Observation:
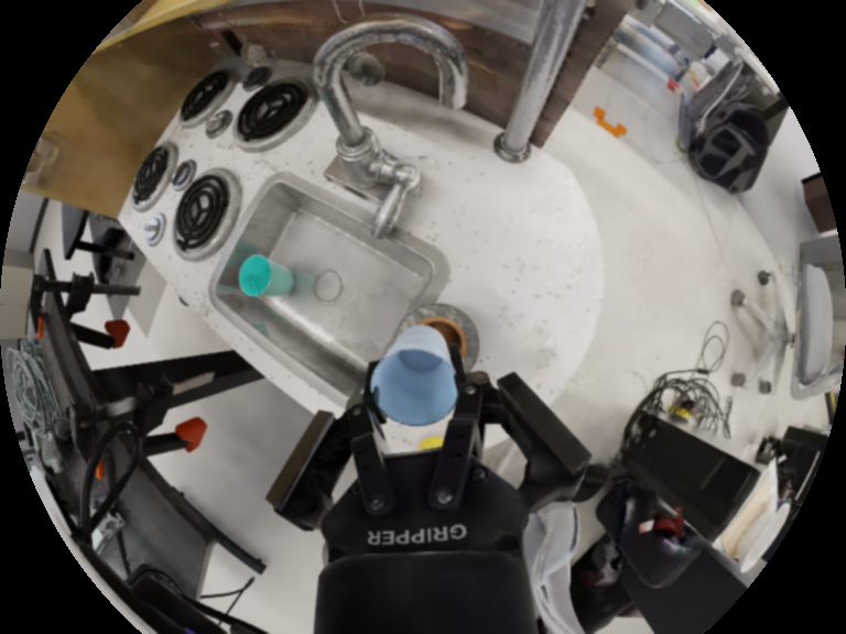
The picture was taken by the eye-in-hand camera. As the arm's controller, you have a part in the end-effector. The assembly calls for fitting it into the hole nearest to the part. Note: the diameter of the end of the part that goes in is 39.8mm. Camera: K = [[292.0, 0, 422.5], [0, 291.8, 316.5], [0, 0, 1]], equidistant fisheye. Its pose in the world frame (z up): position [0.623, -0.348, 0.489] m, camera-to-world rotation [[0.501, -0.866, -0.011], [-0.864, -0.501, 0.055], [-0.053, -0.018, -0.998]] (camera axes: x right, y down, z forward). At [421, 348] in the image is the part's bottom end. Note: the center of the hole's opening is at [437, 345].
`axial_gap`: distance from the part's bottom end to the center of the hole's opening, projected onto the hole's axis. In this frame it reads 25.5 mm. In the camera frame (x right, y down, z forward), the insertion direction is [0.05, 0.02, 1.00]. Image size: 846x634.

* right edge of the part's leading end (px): [446, 348]

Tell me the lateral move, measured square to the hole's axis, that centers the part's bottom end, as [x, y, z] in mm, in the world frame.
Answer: [6.5, -10.0, 0.0]
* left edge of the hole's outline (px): [413, 345]

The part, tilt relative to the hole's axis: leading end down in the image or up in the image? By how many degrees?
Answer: up, 14.4°

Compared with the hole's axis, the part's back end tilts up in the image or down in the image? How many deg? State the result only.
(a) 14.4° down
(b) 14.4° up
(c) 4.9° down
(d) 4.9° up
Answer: a
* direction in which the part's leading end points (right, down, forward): [0.05, -0.23, 0.97]

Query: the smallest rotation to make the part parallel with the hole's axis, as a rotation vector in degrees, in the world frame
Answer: [-7, 12, 0]
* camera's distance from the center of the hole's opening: 24.4 cm

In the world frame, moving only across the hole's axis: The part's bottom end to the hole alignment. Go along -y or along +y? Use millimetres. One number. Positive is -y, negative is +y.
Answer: 10.0

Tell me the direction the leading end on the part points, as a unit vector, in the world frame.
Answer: [0.21, 0.12, -0.97]

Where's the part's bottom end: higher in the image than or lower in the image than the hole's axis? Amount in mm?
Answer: lower, 0.6 mm
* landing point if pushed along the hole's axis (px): [423, 346]
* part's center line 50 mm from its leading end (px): [416, 377]
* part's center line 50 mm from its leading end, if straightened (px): [416, 356]
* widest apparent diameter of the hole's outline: 49 px
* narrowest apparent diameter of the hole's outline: 48 px
